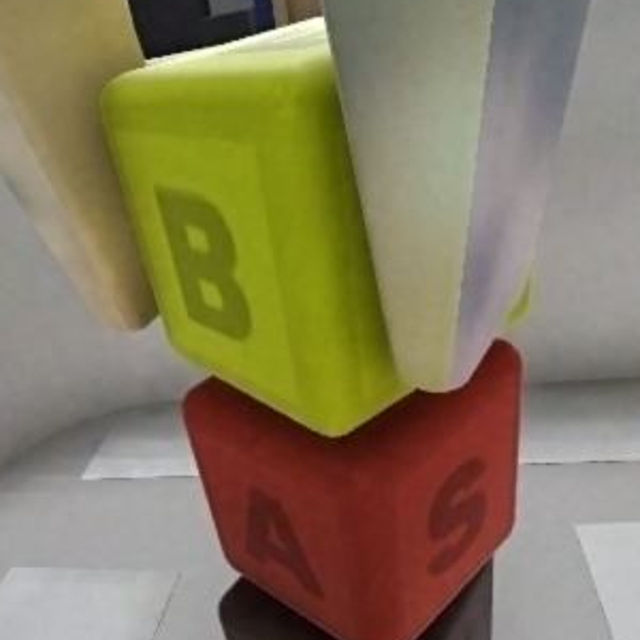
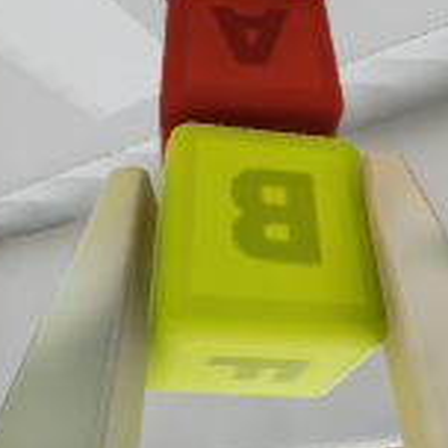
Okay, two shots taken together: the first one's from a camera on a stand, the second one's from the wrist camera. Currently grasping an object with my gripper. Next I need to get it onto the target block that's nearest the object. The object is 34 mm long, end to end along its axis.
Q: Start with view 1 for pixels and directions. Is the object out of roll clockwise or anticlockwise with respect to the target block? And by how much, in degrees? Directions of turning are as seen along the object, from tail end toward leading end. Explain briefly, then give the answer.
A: Across its leading end, its midline runs from (241, 399) to (427, 293)
Matched to the target block, that would run from (251, 404) to (416, 291)
So it's rolled about 6° clockwise
So: 6° clockwise
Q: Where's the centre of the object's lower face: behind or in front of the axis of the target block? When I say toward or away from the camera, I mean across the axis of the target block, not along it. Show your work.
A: View 1: leading end at (341, 342), target block at (343, 364)
View 2: leading end at (249, 174), target block at (246, 159)
Let g be the gap along the axis, d the offset away from view 1's camera, and s the offset to the right in view 1
s ≈ 0.2 mm
In view 1 it looks 2.8 mm out along the axis: 0.88 g + 0.48 d = 2.8
In view 2 it looks 0.5 mm across the axis (right is positive): 0.6 d - 0.8 s = 0.5
Solving: g = 2.6 mm, d = 1.1 mm
So: behind
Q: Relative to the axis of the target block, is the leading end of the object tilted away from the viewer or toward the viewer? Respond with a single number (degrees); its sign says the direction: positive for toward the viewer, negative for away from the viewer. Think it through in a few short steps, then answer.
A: If it were straight, the object would be seen about 63° from end-on
It's seen about 62° from end-on
Its tail end leans 63 - 62 = 1° toward the viewer, so its leading end points away from the viewer
So: -1
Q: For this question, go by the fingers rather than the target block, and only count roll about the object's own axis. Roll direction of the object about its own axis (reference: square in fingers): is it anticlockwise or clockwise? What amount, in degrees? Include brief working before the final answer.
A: Across its leading end, its midline runs from (241, 399) to (427, 293)
Square in the fingers, that would run from (268, 410) to (400, 288)
So it's rolled about 16° clockwise
So: 16° clockwise
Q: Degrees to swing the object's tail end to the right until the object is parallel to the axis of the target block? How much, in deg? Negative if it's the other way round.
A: 0
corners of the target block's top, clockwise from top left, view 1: (175, 390), (331, 296), (522, 336), (361, 470)
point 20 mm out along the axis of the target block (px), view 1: (323, 210)
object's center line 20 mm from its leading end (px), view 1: (322, 184)
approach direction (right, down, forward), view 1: [0.19, 0.80, 0.57]
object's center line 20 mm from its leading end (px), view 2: (252, 277)
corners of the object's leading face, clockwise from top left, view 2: (175, 115), (358, 135), (307, 220), (156, 207)
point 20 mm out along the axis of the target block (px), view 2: (251, 260)
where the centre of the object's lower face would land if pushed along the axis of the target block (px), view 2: (249, 162)
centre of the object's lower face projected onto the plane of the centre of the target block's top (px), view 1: (344, 360)
